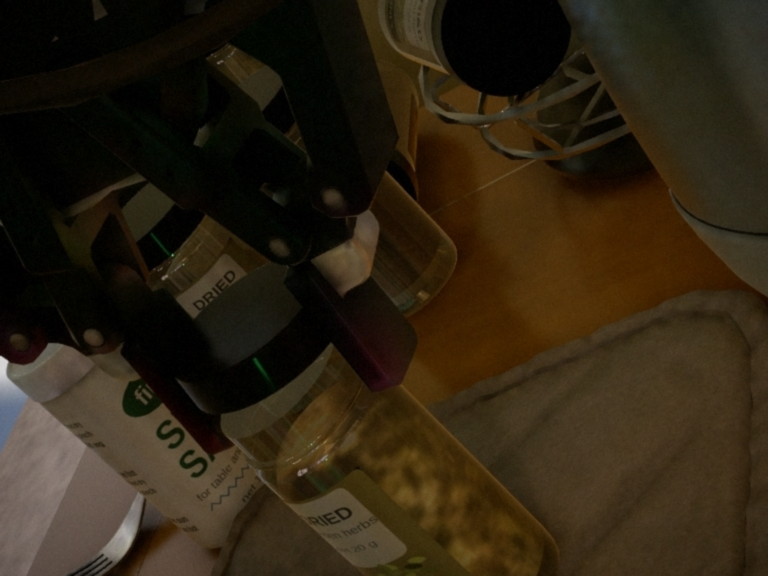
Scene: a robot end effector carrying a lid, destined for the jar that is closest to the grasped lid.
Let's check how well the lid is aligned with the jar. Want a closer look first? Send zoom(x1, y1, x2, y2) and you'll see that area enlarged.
zoom(150, 230, 420, 500)
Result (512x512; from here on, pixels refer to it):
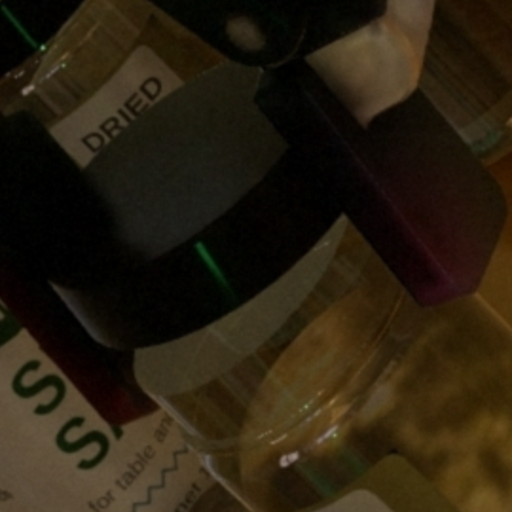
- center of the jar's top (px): [240, 281]
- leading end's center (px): [229, 225]
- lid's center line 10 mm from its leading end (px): [182, 167]
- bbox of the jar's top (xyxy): [133, 171, 348, 394]
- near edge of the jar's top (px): [283, 324]
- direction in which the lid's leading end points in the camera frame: [0.54, 0.73, 0.42]
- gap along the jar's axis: 5.5 mm
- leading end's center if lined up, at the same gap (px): [210, 253]
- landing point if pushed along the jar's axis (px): [258, 253]
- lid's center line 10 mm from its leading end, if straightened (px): [175, 173]
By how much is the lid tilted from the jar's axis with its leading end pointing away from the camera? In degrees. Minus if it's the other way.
1
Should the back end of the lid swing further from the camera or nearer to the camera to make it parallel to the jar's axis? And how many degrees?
1 degree further
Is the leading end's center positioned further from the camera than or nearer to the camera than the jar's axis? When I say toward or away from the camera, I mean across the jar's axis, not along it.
further
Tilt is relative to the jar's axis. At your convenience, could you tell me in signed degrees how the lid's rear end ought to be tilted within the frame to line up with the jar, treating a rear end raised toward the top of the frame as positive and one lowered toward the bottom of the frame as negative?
-7°
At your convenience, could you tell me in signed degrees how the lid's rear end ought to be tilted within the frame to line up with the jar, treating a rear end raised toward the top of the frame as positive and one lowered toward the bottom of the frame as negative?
-7°
